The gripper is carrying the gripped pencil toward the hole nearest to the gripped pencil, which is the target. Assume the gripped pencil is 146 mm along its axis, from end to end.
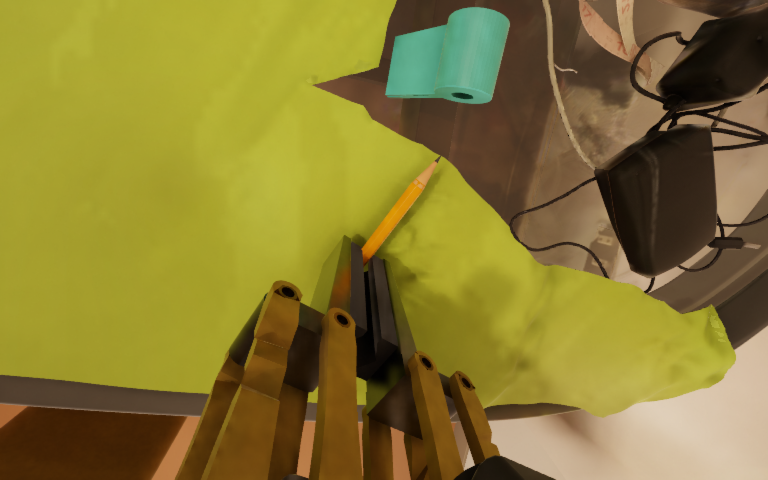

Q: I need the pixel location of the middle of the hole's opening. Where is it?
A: (462, 95)
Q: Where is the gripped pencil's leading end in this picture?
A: (441, 155)
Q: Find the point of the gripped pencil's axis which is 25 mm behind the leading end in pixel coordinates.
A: (409, 196)
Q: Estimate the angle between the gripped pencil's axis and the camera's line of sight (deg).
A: 88
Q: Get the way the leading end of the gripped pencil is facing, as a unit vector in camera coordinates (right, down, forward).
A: [0.59, -0.76, -0.28]
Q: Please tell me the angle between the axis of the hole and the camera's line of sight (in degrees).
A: 77
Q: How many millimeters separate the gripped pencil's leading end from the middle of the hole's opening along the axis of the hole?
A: 27.1 mm
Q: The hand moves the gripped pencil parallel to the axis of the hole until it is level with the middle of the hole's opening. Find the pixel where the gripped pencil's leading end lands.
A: (453, 96)
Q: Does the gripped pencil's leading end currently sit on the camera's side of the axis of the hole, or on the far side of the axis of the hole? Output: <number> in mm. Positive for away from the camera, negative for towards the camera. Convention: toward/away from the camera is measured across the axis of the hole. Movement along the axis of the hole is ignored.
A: 2.7
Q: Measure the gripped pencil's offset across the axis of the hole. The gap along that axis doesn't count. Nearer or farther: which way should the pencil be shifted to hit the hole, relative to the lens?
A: Nearer
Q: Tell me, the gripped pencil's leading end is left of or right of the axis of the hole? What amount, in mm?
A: 3.7 mm left
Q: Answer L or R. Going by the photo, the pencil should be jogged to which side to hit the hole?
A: R
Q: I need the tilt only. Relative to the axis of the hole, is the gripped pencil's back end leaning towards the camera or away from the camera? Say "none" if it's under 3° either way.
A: none
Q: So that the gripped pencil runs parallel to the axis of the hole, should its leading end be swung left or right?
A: left
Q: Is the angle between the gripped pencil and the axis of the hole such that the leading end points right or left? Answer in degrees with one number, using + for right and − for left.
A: 26
